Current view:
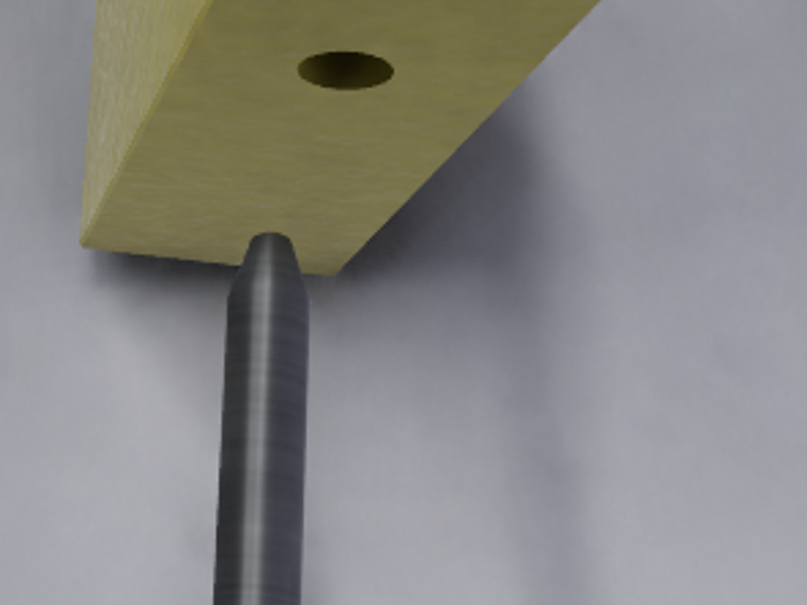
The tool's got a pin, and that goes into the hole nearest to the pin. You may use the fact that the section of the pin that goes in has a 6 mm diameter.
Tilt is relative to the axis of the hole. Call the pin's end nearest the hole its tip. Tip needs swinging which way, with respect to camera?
Toward the camera.

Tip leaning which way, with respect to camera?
Away from the camera.

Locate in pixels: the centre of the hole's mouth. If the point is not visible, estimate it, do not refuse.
(345, 71)

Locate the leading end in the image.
(271, 238)

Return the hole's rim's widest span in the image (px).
97 px

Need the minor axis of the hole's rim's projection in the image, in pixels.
38 px

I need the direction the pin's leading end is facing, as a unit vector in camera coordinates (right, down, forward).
[0.05, -0.92, 0.39]

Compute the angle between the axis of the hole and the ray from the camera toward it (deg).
67°

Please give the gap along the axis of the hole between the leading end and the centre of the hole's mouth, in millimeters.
14 mm

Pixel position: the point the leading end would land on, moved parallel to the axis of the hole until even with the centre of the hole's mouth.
(278, 65)

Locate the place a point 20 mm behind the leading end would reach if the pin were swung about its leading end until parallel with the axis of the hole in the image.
(259, 508)
